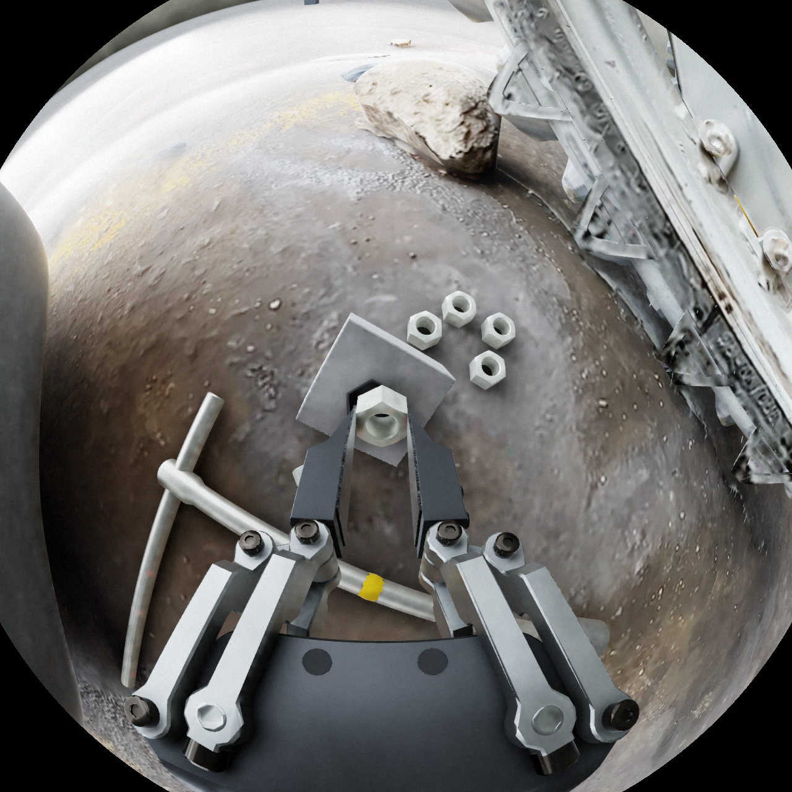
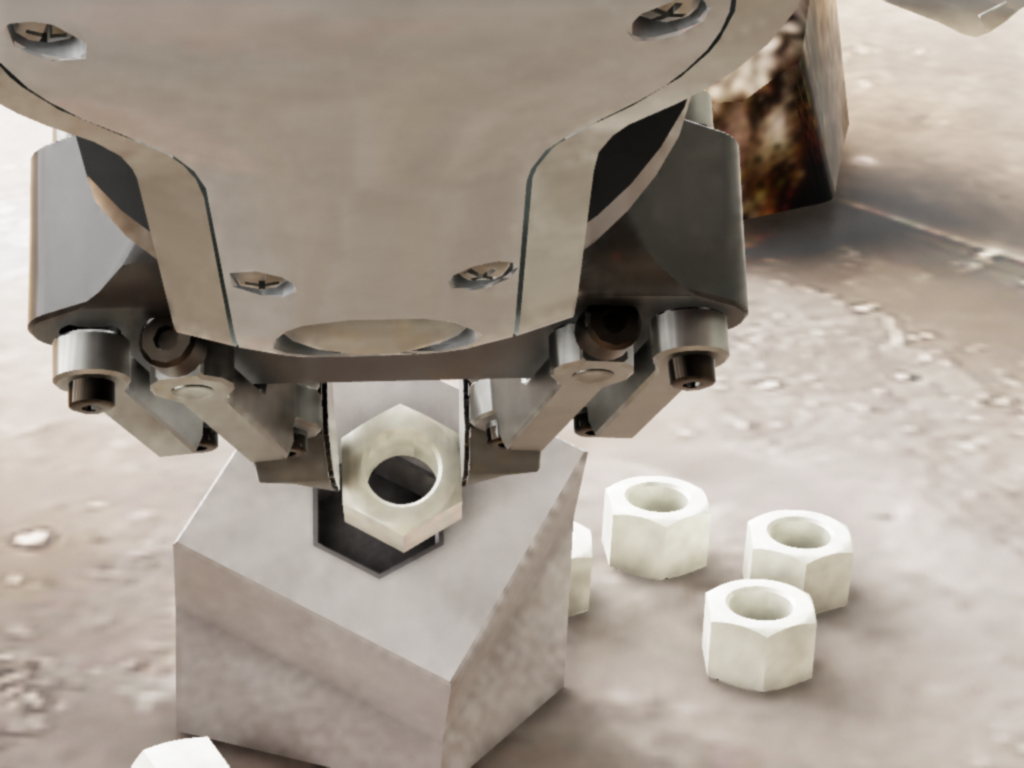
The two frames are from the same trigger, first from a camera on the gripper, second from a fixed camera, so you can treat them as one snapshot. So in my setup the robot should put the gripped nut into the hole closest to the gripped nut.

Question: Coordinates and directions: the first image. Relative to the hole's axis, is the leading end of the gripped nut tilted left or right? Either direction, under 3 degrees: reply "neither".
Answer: Right

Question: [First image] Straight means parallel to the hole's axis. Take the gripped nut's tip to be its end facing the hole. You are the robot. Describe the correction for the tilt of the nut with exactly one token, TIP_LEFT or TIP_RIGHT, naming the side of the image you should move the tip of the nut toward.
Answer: TIP_LEFT

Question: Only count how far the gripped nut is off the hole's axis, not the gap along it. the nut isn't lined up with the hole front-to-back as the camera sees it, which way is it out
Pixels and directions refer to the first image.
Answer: forward, toward the camera

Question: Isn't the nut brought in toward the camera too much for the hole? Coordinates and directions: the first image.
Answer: Yes

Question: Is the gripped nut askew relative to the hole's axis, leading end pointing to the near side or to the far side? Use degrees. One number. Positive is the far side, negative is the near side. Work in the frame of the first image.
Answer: -12
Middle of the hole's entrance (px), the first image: (372, 406)
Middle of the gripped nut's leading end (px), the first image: (382, 405)
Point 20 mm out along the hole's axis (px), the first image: (373, 427)
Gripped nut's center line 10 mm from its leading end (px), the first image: (381, 420)
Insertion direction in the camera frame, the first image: [-0.10, -0.36, 0.93]
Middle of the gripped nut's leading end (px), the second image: (402, 489)
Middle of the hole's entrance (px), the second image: (377, 511)
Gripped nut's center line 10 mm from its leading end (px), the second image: (401, 474)
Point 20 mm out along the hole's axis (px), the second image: (383, 455)
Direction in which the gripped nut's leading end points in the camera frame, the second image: [-0.02, 0.29, 0.96]
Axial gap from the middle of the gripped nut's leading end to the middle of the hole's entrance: 4.1 mm
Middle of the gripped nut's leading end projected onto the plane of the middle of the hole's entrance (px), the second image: (401, 500)
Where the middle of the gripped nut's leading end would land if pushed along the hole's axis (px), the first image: (381, 402)

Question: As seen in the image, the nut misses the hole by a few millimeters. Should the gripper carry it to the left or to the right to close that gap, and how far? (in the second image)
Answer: To the left, 3.8 mm

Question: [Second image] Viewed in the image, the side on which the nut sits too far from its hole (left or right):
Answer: Right

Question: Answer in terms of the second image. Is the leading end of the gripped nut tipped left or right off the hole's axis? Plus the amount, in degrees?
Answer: Right, 2 degrees

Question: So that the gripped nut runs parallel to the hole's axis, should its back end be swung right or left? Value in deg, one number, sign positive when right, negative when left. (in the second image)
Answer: 2
